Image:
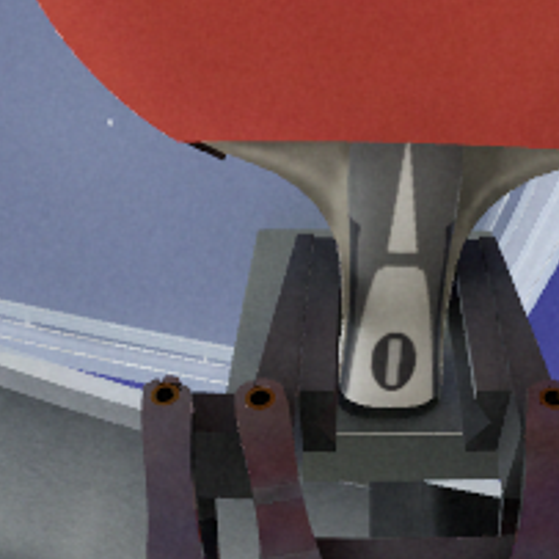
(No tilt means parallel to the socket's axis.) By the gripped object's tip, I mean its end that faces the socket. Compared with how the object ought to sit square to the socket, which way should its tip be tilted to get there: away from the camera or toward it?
Toward it

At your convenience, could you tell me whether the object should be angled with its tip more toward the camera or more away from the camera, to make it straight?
Toward

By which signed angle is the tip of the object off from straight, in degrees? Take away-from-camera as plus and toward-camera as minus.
+7°

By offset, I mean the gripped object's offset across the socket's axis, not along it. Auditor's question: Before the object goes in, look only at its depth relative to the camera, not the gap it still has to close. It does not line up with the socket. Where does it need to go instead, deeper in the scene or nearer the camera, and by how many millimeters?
Nearer the camera, 3 mm

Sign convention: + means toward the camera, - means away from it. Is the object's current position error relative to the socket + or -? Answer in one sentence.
The error is -.

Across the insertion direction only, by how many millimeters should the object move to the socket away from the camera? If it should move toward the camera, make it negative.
-3 mm
